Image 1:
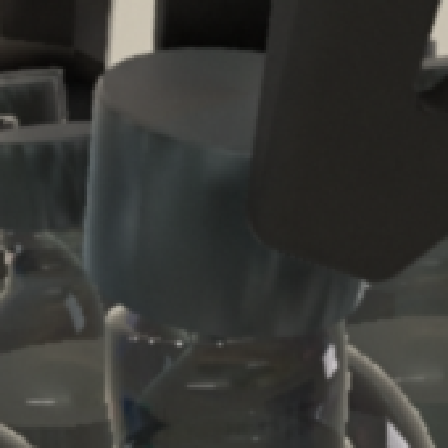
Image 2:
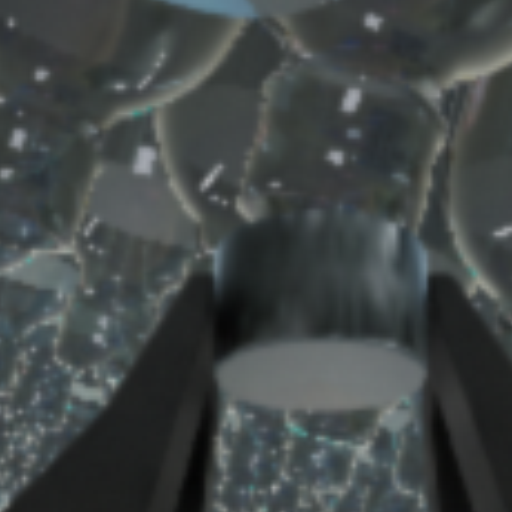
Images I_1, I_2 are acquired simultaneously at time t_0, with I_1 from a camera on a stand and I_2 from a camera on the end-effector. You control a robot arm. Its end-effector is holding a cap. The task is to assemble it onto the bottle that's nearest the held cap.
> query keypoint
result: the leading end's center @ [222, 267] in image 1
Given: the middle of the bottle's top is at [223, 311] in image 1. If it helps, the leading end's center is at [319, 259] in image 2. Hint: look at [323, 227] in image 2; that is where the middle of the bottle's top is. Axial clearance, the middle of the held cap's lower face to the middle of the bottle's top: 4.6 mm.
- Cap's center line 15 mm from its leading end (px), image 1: [246, 116]
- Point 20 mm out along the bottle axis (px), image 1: [214, 103]
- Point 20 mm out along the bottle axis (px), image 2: [286, 367]
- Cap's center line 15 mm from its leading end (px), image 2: [320, 365]
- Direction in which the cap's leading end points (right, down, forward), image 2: [0.02, -0.92, 0.40]
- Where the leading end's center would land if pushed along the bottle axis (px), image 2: [327, 228]
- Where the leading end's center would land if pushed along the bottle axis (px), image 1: [224, 312]

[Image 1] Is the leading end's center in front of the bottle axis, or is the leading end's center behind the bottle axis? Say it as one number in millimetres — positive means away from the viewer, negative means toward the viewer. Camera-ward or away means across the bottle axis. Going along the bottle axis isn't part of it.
-0.5

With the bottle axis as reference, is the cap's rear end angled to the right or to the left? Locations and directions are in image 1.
Right

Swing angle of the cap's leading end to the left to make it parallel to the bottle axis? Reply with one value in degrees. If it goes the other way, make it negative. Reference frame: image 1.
-11

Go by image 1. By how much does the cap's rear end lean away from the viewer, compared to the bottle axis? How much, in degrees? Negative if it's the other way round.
-12

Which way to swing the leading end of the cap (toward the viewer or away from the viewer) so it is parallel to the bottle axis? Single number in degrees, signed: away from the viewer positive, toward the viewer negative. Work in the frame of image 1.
-12

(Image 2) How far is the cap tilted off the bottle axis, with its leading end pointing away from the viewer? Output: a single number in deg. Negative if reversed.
8

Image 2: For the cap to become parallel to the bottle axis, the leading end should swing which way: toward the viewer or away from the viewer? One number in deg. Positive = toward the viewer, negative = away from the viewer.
8
